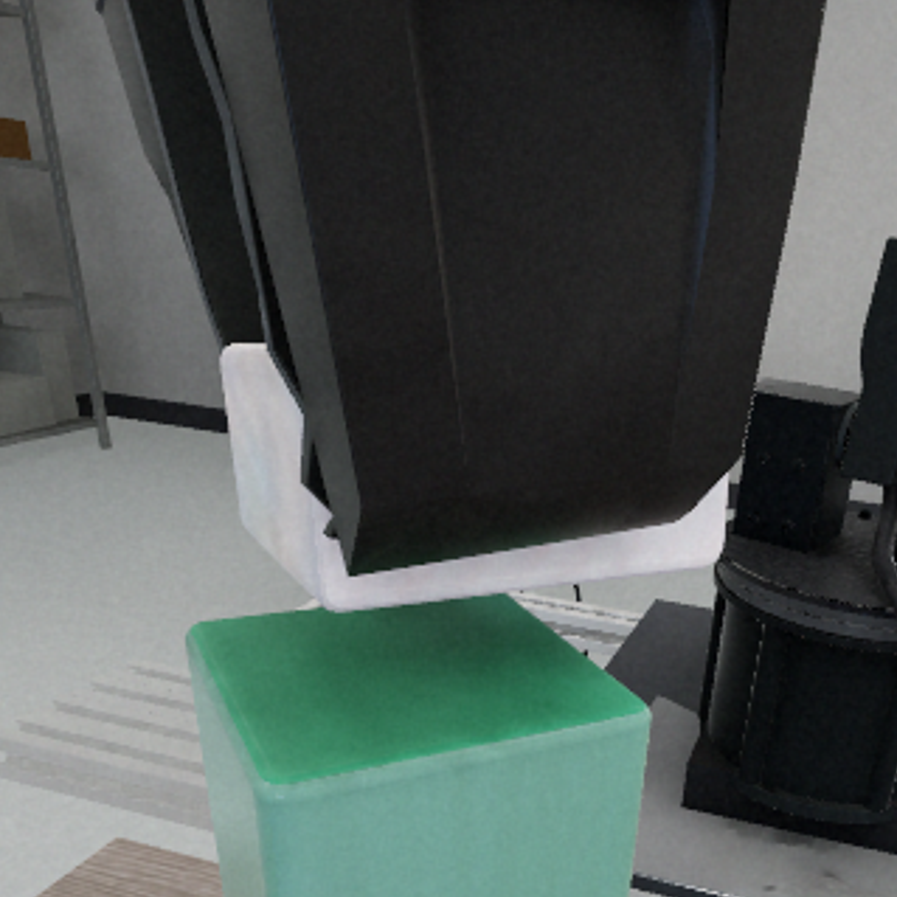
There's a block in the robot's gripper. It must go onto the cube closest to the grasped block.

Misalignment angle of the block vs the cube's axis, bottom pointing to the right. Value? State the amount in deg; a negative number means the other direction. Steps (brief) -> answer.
Bottom at (469, 550)
10 mm back along its center line: (463, 421)
If it were straight, that would be at (469, 423)
The difference has a component of 5.8 px to the left
At about 13.22 px/mm, that's 5.8 / 13.22 = 0.4 mm
Its top leans asin(0.4 / 10) = 2° that way, so its bottom points to the right
Answer: +2

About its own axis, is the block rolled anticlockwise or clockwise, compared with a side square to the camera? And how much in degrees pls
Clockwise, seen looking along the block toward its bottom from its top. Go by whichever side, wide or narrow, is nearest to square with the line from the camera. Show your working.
Across its bottom, its midline runs from (274, 569) to (630, 535)
Square to the camera, that would run from (273, 553) to (653, 548)
So it's rolled about 21° anticlockwise
Answer: 21 degrees anticlockwise

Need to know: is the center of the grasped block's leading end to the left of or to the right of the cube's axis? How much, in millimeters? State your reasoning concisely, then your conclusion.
Bottom at (469, 550), cube at (409, 661)
Gap along the axis ≈ 7.8 mm
Pushed straight on, it lands at (468, 639)
Its miss has a component of 60.0 px to the right
Scale that way ≈ 12.29 px/mm
Offset = 60.0 / 12.29 = 4.9 mm
Answer: 4.9 mm right

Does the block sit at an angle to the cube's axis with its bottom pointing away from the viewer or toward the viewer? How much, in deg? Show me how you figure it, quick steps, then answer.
If it were straight, the block would be seen about 72° from end-on
It's seen about 78° from end-on
Its top leans 78 - 72 = 6° away from the viewer, so its bottom points toward the viewer
Answer: 6 degrees toward

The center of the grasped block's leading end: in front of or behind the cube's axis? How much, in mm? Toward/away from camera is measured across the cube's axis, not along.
4.5 mm behind

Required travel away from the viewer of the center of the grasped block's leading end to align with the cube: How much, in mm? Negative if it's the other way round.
-4.5

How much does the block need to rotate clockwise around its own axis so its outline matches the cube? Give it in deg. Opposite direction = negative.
-1
